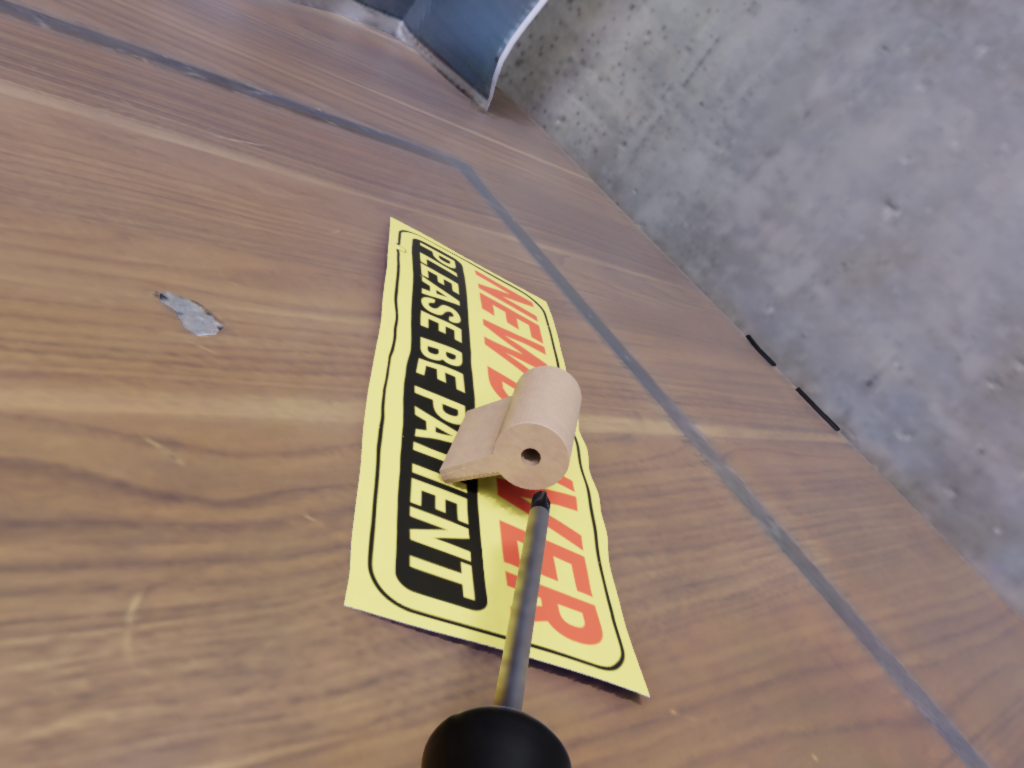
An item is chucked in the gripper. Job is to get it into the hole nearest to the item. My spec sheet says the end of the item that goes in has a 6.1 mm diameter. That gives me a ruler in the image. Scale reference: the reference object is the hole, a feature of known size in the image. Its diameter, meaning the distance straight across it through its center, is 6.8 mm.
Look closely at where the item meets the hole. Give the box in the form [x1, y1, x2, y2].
[500, 440, 610, 550]
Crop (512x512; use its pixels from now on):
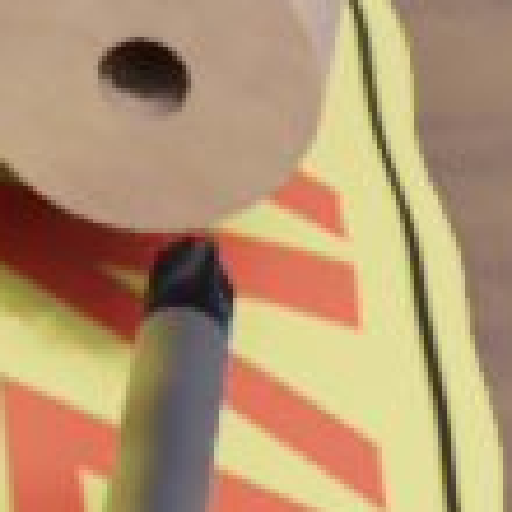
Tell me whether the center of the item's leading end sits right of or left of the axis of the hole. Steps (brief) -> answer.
Leading end at [199, 241], hole at [143, 79]
Gap along the axis ≈ 21.0 mm
Pushed straight in, it lands at [236, 83]
Its miss has a component of 91.8 px right
Scale that way ≈ 14.0 px/mm
Offset = 91.8 / 14.0 = 6.6 mm
Answer: Right
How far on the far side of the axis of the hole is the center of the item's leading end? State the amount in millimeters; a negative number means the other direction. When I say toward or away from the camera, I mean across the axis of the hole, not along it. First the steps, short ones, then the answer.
Leading end at [199, 241], hole at [143, 79]
Gap along the axis ≈ 21.0 mm
Pushed straight in, it lands at [236, 83]
Its miss has a component of 20.4 px toward the camera
Scale that way ≈ 12.02 px/mm
Offset = 20.4 / 12.02 = 1.7 mm
Answer: -1.7
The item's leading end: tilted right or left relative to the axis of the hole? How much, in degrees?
Left, 2°
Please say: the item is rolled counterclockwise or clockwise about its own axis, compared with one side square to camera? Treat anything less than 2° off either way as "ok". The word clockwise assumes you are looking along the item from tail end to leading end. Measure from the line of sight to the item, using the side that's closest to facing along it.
Counterclockwise
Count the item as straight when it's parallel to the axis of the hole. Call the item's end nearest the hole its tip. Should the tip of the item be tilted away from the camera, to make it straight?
No
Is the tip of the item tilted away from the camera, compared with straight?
Yes
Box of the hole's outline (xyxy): [97, 38, 189, 120]
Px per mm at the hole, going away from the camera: 12.0
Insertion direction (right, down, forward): [0.16, -0.42, 0.89]
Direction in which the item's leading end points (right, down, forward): [0.12, -0.36, 0.93]
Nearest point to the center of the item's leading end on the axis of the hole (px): [98, 236]
